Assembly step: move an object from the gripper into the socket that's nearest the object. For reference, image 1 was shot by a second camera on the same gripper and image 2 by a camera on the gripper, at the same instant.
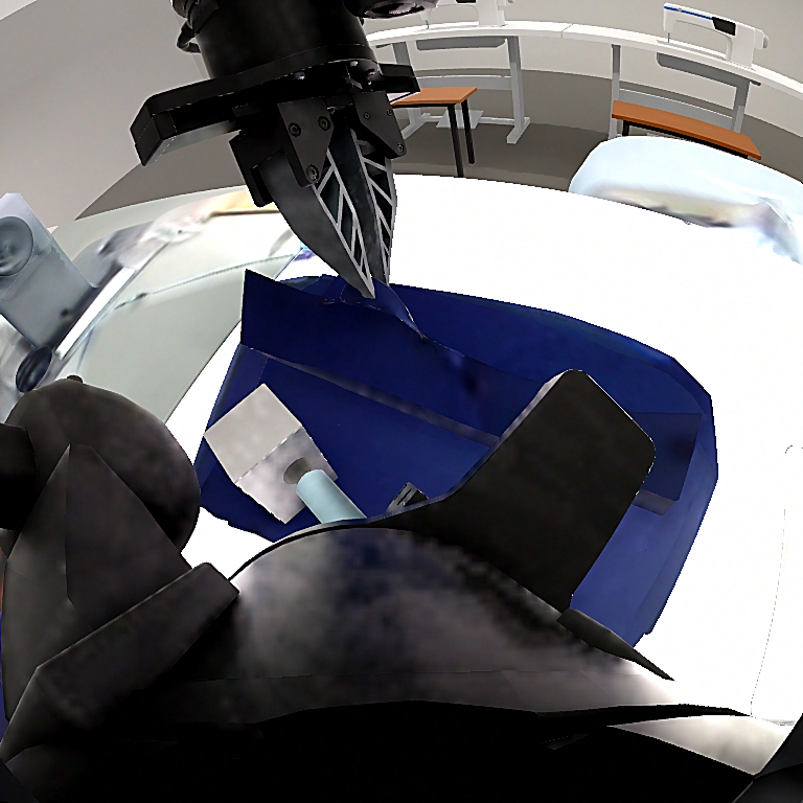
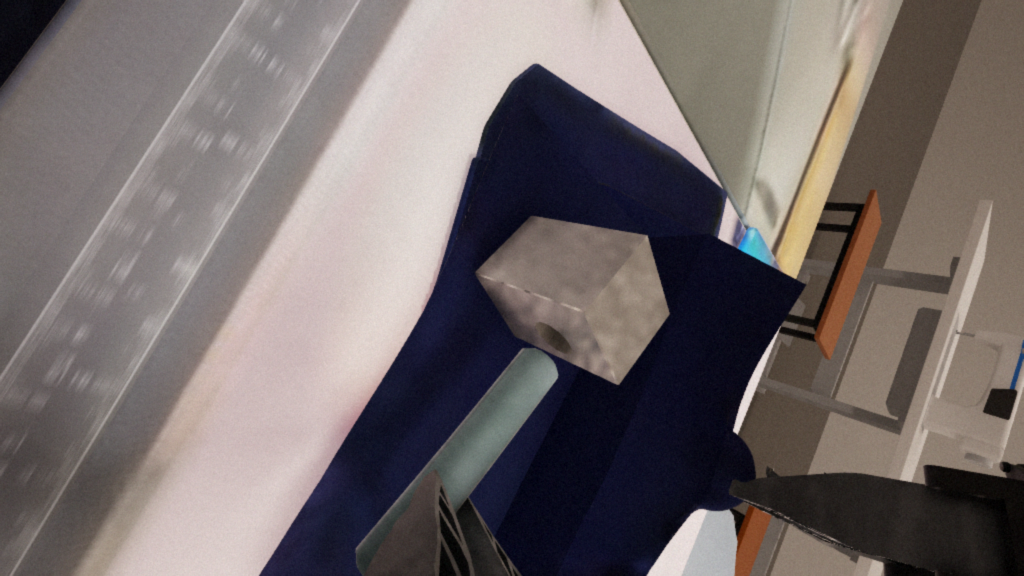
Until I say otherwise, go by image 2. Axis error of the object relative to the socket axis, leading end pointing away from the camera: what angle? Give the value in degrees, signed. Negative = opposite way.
2
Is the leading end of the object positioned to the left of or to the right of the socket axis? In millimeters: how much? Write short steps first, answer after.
Leading end at (543, 358), socket at (553, 338)
Gap along the axis ≈ 9.3 mm
Pushed straight in, it lands at (558, 341)
Its miss has a component of 5.6 px to the right
Scale that way ≈ 2.5 px/mm
Offset = 5.6 / 2.5 = 2.2 mm
Final answer: right, 2.2 mm
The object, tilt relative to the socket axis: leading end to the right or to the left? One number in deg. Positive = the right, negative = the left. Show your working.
Leading end at (543, 358)
50 mm back along its center line: (459, 464)
If it were straight, that would be at (458, 462)
The difference has a component of 2.1 px to the right
At about 2.87 px/mm, that's 2.1 / 2.87 = 0.7 mm
Its rear end leans asin(0.7 / 50) = 1° that way, so its leading end points to the left
Final answer: -1
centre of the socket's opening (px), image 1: (298, 471)
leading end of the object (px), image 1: (308, 479)
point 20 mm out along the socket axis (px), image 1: (320, 496)
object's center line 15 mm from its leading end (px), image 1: (324, 499)
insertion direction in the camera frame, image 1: [-0.68, -0.54, 0.50]
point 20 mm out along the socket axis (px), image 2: (522, 375)
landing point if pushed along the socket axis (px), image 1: (298, 468)
